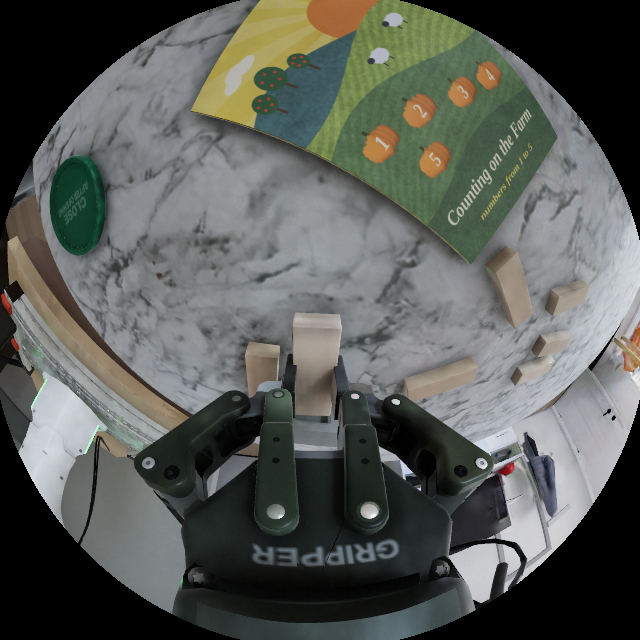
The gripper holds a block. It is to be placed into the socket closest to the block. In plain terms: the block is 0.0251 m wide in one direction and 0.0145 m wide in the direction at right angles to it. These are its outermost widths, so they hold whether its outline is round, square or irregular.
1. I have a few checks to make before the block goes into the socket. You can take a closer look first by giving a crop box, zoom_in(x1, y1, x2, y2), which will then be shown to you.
zoom_in(230, 280, 430, 480)
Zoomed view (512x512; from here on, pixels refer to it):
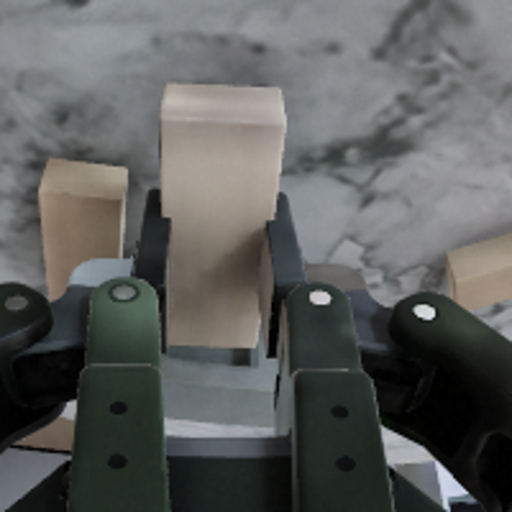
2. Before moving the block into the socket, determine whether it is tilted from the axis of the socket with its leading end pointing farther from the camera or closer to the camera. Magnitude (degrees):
Closer, 3.5 degrees
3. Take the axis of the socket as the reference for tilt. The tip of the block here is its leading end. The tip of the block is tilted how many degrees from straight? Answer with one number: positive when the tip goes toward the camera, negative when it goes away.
+3.5°
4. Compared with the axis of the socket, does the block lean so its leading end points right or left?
Right
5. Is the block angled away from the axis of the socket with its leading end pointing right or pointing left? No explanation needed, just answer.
Right
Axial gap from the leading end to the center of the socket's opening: 16.0 mm
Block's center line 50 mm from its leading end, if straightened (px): (247, 212)
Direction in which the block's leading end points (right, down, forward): [-0.05, 0.86, 0.51]
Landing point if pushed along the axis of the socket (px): (203, 354)
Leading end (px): (211, 327)
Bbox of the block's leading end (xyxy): [166, 306, 256, 349]
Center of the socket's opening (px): (213, 338)
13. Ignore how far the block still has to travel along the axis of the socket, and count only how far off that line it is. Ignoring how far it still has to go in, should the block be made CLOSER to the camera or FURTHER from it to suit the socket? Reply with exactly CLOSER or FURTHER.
FURTHER
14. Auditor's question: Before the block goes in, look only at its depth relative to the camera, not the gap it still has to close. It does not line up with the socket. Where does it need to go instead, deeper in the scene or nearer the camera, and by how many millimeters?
Deeper in the scene, 6.7 mm
